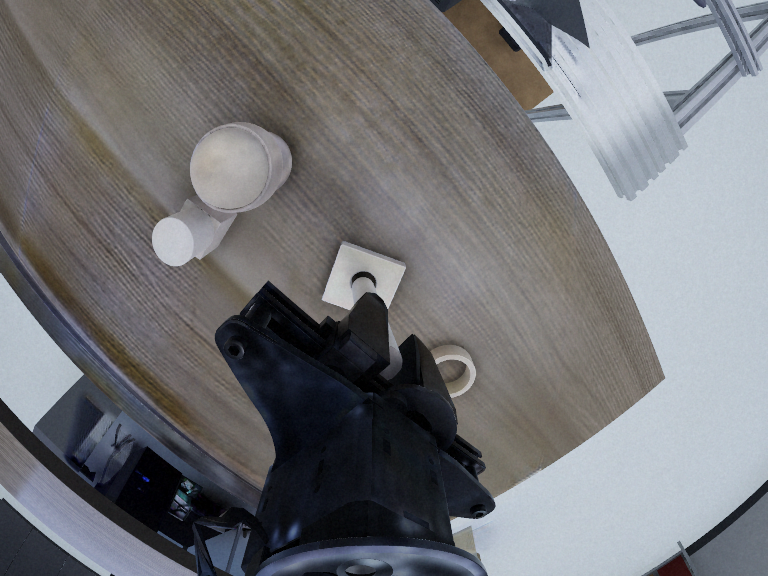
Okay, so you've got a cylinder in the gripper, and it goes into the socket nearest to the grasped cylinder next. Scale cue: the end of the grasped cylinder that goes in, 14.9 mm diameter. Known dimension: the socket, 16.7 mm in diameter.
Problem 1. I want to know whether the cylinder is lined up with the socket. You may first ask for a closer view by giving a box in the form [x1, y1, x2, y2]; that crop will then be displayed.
[320, 230, 420, 330]
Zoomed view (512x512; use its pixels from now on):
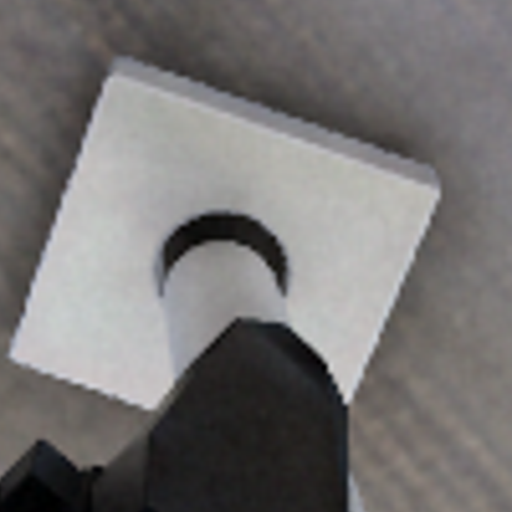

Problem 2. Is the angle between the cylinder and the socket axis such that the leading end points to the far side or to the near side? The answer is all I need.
far side

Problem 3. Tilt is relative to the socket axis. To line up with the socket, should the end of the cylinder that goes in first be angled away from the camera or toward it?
toward

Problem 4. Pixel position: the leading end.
x=220, y=296

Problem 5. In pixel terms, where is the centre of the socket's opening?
x=221, y=275

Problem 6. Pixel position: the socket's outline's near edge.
x=228, y=213

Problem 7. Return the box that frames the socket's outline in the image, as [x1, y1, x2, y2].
[156, 213, 287, 336]

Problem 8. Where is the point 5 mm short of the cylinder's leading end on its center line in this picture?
x=223, y=306

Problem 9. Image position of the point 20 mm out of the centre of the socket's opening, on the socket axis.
x=215, y=335

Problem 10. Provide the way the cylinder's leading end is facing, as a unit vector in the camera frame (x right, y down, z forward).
[-0.13, -0.23, 0.96]

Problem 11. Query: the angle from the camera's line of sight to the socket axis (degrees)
21 degrees

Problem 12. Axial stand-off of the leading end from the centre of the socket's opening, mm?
3.5 mm

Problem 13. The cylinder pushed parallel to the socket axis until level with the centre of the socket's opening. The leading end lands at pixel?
x=221, y=287
